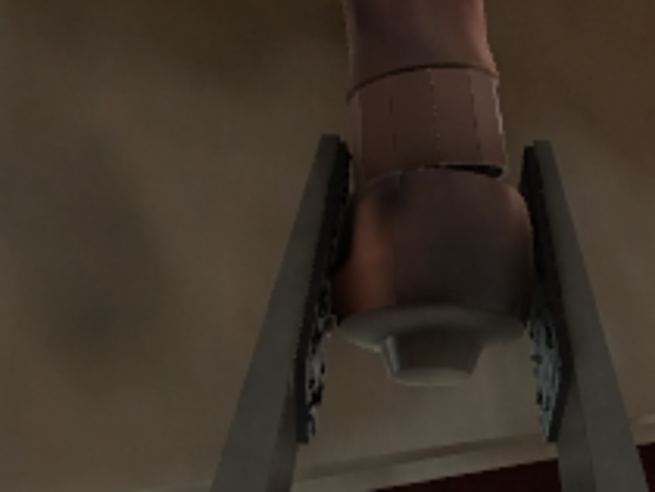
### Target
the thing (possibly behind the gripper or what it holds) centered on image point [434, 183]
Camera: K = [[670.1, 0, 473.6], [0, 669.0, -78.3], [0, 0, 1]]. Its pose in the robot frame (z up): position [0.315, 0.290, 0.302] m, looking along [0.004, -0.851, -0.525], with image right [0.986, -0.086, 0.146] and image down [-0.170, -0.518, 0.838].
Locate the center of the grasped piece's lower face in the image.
(436, 209)
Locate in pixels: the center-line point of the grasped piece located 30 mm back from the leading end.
(430, 374)
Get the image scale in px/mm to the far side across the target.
0.9
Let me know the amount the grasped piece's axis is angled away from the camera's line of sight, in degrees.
68°
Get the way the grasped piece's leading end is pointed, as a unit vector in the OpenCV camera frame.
[-0.01, -0.70, 0.71]
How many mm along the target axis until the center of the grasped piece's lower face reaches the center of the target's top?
5.9 mm
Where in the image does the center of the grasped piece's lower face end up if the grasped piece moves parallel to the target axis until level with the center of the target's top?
(432, 181)
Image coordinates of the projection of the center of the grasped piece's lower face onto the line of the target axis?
(437, 211)
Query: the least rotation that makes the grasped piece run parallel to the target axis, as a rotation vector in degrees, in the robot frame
[14, 7, 0]
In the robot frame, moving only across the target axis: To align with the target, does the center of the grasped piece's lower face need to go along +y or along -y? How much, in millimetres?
Hard to tell from this view: somewhere between 6.0 mm -y and 7.0 mm +y. A closer look or another angle would help.
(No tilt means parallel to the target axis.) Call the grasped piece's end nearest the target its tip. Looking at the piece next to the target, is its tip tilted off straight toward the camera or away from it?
Its tip is tilted off away from the camera.
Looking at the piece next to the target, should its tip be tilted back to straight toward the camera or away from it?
Its tip should be tilted back toward the camera.
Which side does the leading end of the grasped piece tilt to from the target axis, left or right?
Right
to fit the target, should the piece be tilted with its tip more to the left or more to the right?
left
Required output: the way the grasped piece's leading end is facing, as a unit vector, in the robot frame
[0.11, -0.24, -0.96]
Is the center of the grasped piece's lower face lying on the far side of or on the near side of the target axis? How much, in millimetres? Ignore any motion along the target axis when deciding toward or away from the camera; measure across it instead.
Can't tell exactly from this view: probably between 14.0 mm to the near side and 1.0 mm to the far side. A closer look or another angle would help.
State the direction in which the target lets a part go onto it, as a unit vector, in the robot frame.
[0.00, 0.00, -1.00]
